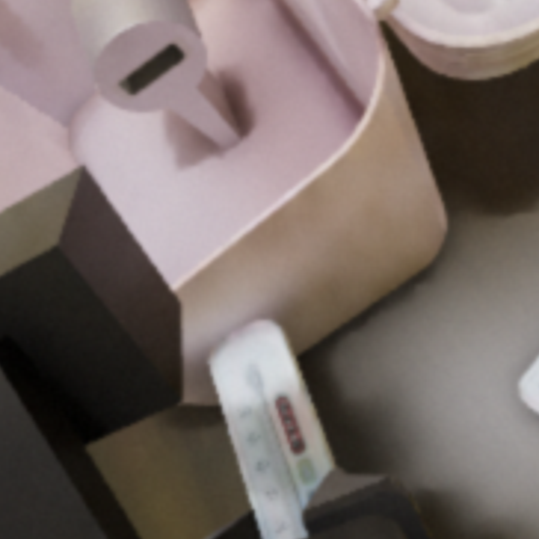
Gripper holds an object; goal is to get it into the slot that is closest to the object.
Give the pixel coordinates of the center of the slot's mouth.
(152, 70)
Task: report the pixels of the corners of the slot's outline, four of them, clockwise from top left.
(116, 84), (173, 41), (187, 56), (132, 96)
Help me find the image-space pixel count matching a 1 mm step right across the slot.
2.4
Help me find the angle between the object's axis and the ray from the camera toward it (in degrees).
61
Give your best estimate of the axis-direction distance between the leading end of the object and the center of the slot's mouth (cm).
12.28
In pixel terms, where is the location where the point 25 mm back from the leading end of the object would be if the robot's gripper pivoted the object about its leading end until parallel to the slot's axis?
(263, 394)
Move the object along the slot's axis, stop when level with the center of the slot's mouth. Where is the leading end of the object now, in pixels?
(154, 75)
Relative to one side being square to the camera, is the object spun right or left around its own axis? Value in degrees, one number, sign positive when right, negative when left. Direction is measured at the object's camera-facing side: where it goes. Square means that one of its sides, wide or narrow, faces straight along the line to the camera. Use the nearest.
-13
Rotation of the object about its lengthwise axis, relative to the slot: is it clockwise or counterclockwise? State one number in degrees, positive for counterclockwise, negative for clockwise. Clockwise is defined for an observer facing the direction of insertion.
-10
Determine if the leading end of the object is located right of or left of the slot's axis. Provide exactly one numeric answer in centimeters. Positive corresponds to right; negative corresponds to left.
0.02
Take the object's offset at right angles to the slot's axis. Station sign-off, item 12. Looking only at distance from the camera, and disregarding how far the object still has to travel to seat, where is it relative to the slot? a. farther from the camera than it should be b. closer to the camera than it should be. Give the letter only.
a
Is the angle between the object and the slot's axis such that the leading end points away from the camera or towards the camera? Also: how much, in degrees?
10 degrees away
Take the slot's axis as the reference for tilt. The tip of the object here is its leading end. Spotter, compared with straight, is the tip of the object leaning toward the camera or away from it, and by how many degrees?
Away from the camera, 10°
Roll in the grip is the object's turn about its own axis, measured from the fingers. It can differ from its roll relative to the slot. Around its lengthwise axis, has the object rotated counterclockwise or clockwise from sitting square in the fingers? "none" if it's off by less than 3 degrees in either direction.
none
